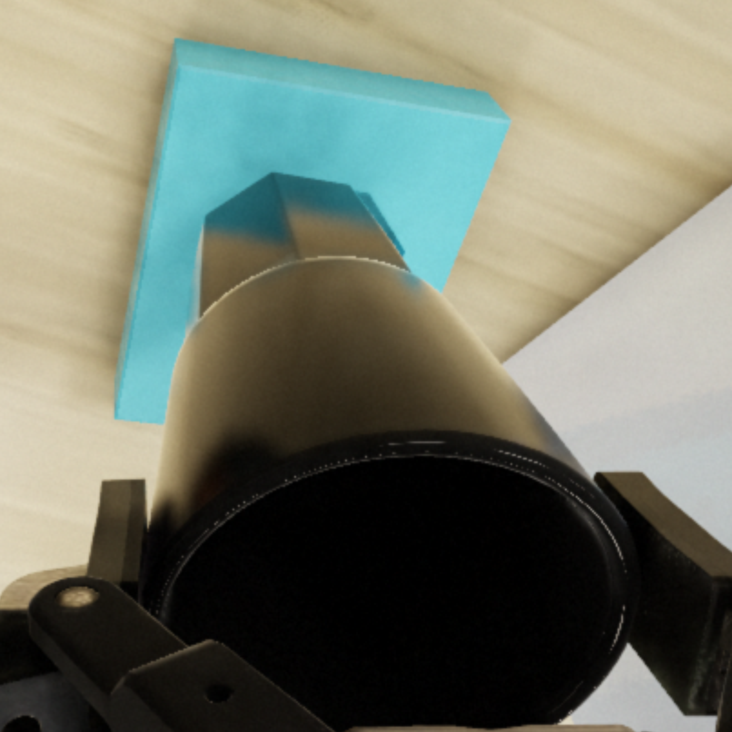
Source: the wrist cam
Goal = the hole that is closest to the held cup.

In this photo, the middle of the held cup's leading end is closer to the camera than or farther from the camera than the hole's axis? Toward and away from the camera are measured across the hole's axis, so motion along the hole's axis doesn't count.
closer
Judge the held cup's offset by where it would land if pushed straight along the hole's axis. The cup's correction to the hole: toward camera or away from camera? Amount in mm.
Away from camera, 21.2 mm.
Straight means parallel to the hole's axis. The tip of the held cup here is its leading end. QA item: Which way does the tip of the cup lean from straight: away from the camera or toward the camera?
The tip leans 4° away from the camera.
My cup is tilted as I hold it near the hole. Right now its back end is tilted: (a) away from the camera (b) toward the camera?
b
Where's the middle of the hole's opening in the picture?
(303, 272)
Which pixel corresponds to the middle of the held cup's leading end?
(287, 264)
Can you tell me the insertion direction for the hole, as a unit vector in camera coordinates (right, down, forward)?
[-0.05, -0.61, 0.79]
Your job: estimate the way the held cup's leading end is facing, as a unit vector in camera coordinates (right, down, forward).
[-0.02, -0.55, 0.83]
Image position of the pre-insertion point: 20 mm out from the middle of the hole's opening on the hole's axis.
(314, 308)
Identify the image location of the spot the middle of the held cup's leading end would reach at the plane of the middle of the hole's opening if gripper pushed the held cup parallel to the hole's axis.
(274, 217)
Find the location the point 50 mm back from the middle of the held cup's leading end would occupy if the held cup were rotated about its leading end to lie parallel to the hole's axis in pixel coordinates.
(317, 374)
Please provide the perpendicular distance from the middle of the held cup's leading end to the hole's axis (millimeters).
21.5 mm
